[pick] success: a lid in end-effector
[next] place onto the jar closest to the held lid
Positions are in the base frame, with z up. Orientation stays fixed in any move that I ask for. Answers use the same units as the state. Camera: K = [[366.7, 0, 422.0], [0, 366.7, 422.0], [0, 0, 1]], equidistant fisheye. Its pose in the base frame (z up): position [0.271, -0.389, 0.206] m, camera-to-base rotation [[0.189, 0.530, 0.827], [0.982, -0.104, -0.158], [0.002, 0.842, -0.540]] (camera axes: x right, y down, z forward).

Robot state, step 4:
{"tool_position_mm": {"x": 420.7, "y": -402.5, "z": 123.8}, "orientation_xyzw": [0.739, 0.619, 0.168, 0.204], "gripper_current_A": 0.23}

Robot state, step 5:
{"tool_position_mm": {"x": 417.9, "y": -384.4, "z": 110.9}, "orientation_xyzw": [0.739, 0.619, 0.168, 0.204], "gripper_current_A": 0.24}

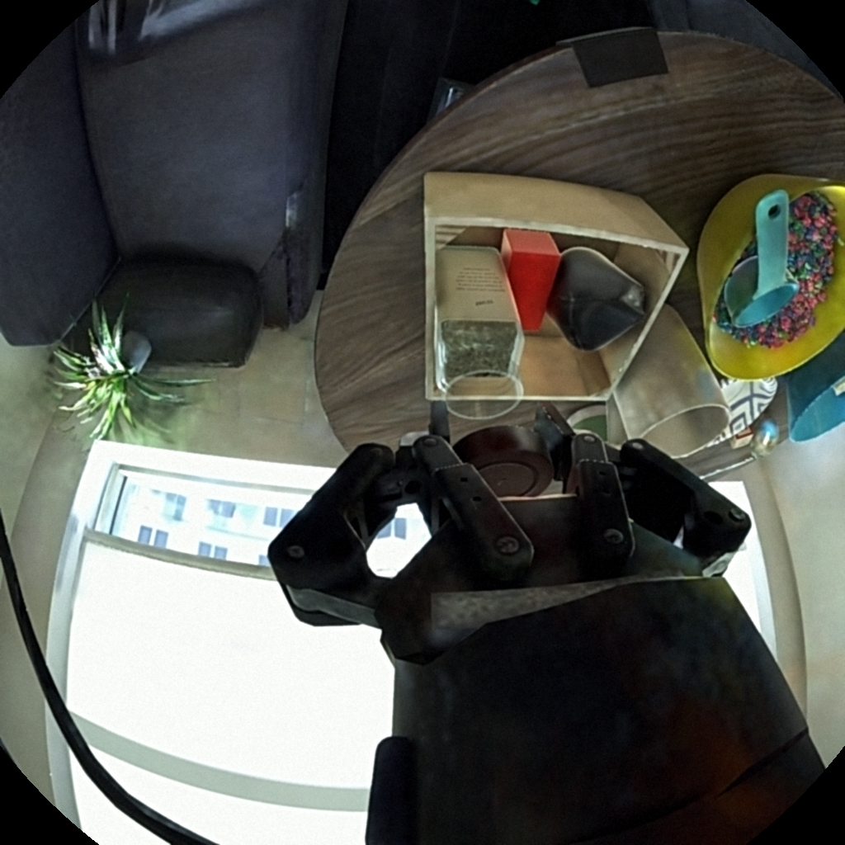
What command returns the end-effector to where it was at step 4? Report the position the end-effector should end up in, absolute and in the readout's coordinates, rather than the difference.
{"x": 420.7, "y": -402.5, "z": 123.8}
